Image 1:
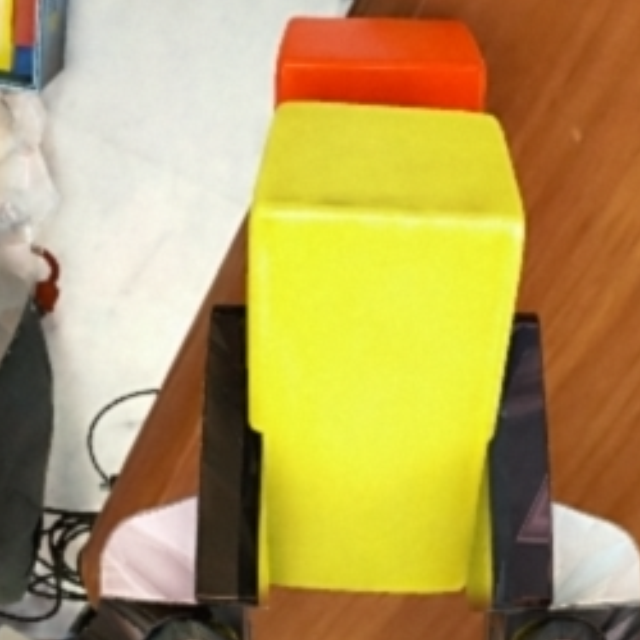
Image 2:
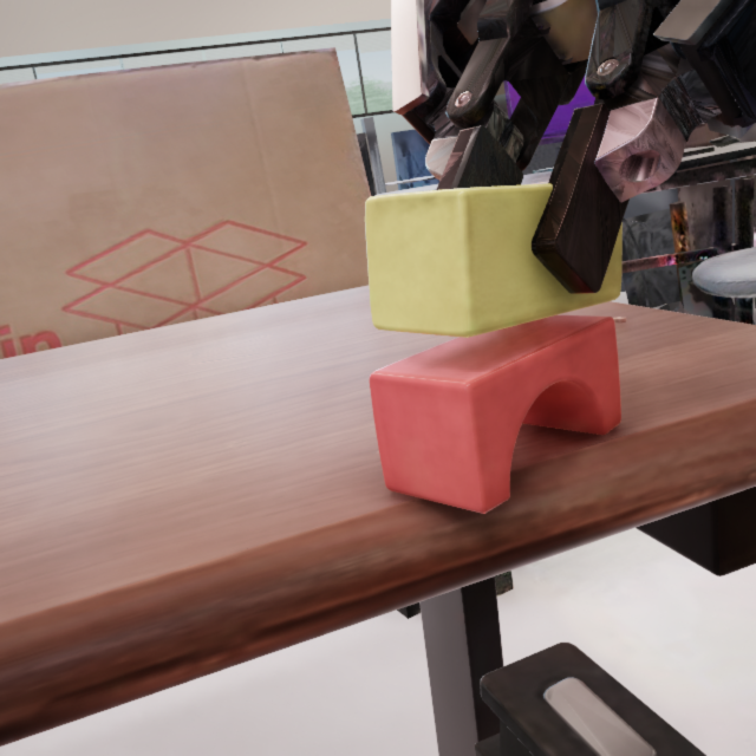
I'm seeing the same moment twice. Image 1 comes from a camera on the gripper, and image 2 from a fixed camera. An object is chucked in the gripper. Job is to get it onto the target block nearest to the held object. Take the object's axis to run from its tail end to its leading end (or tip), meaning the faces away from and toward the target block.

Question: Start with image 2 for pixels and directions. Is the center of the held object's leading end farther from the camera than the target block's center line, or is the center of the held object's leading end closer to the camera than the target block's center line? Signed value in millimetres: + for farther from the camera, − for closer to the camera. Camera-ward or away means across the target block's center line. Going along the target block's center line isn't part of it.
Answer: +2
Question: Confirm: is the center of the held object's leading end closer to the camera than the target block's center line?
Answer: no
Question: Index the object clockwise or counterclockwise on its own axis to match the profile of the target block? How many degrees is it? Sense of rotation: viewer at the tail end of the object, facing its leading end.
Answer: counterclockwise, 2°
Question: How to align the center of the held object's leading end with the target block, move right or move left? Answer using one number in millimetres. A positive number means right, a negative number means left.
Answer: -2
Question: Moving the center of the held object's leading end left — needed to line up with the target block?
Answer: yes
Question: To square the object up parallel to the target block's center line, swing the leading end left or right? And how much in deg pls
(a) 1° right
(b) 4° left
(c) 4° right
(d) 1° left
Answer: c
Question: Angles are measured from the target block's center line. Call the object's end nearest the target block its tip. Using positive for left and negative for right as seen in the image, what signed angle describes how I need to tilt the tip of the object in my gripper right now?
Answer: -4°
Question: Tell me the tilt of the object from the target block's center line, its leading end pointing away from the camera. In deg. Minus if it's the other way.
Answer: -3
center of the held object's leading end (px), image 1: (373, 298)
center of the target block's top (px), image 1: (373, 260)
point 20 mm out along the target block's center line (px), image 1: (377, 329)
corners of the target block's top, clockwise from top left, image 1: (271, 58), (488, 64), (462, 425), (275, 423)
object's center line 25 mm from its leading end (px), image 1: (374, 411)
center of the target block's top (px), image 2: (497, 342)
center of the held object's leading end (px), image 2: (502, 313)
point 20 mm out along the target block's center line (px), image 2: (488, 257)
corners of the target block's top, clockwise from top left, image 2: (365, 372), (517, 311), (617, 314), (470, 384)
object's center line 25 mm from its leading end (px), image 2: (498, 206)
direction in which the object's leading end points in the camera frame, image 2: [0.07, 0.97, 0.21]
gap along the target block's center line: 6 mm
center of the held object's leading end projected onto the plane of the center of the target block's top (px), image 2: (505, 338)
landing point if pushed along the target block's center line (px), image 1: (372, 278)
